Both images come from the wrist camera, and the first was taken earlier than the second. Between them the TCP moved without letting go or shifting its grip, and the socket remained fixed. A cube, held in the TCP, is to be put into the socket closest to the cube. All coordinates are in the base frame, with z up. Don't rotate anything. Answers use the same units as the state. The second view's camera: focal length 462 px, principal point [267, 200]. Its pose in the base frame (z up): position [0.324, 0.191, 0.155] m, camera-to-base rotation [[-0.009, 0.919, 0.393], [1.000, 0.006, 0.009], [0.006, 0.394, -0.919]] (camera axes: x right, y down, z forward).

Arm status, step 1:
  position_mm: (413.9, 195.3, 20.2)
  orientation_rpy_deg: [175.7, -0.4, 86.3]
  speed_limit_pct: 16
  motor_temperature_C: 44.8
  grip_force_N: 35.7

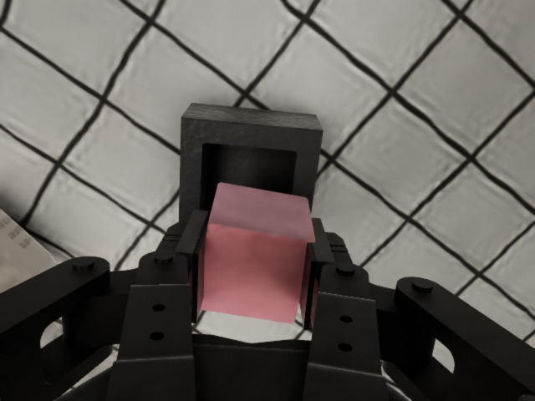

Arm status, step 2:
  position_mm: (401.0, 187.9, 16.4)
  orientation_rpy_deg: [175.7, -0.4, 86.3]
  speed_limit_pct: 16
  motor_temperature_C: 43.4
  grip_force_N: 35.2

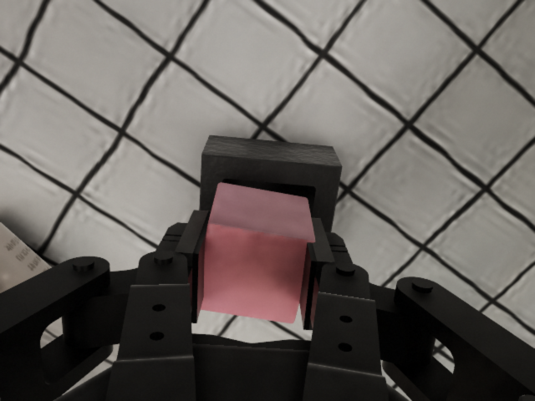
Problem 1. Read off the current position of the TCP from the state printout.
(401.0, 187.9, 16.4)
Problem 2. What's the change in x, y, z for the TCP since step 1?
(-12.9, -7.4, -3.8)
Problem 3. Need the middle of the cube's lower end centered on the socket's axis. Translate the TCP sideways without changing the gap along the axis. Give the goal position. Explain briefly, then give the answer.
Now at (401.0, 187.9, 16.4)
Move by (3.0, 3.6, 0.0)
x: 401.0 + 3.0 = 404.0
y: 187.9 + 3.6 = 191.5
z: 16.4 + 0.0 = 16.4
Final answer: (404.0, 191.5, 16.4)
